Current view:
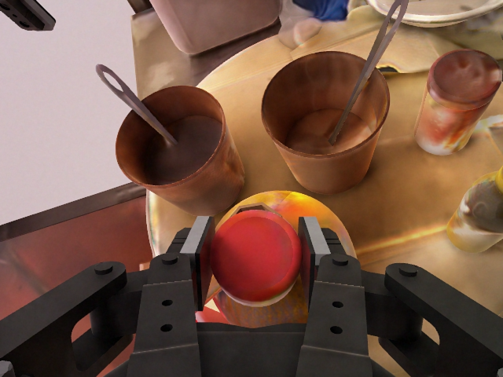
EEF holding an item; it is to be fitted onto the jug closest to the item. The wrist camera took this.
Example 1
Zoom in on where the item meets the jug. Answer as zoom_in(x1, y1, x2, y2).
zoom_in(120, 117, 380, 377)
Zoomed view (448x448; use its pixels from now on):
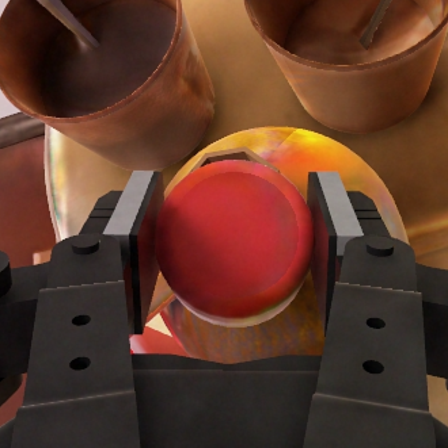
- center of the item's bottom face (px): (235, 252)
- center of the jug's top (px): (229, 197)
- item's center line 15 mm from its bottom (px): (234, 239)
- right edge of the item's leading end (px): (307, 252)
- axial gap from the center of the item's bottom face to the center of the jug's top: 7.1 mm
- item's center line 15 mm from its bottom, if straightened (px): (220, 239)
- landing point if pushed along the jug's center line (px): (241, 258)

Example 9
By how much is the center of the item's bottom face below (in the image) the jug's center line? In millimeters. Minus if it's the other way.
16.6

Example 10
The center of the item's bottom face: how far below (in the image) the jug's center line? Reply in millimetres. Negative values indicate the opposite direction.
16.6

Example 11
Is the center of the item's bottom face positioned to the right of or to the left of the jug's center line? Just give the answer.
right

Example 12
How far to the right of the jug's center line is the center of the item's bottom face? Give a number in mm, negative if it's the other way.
3.2

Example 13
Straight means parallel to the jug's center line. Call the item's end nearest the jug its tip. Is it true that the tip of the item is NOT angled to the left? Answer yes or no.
no

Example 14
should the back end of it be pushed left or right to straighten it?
left
